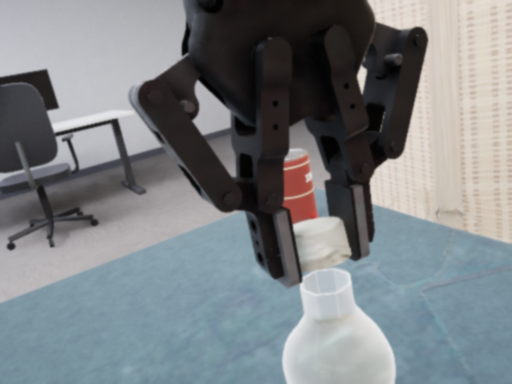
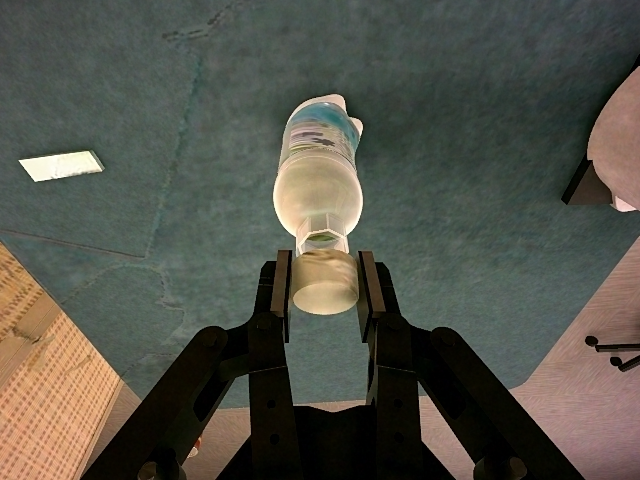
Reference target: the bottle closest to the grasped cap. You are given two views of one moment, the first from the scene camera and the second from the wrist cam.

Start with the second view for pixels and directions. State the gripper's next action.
Swing the grasped cap's tail end 10.4° toward the camera, pivoting on its leading end. Move the grasped cap 3 mm toward the camera. Then guide it straight on.
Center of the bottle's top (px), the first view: (325, 281)
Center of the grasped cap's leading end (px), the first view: (318, 259)
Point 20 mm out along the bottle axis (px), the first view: (319, 244)
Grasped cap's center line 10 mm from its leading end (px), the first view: (313, 239)
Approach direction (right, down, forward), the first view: [0.19, 0.94, 0.29]
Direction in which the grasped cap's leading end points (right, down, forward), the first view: [0.25, 0.96, 0.12]
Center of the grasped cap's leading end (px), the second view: (324, 268)
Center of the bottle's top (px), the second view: (323, 248)
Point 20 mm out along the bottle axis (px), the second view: (325, 278)
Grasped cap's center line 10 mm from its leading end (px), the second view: (324, 286)
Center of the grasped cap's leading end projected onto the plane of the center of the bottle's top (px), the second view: (323, 253)
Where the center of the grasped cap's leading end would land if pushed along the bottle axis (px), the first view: (321, 279)

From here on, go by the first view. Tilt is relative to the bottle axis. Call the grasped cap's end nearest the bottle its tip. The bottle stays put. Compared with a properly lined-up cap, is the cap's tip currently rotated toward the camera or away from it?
The tip is rotated 9.6° toward the camera.

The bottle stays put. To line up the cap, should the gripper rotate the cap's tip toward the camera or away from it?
Rotate the tip 9.6° away from the camera.

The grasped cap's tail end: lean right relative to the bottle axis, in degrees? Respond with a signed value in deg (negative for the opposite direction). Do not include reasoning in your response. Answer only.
-4.3

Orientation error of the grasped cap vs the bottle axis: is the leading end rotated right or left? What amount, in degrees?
4.3° right
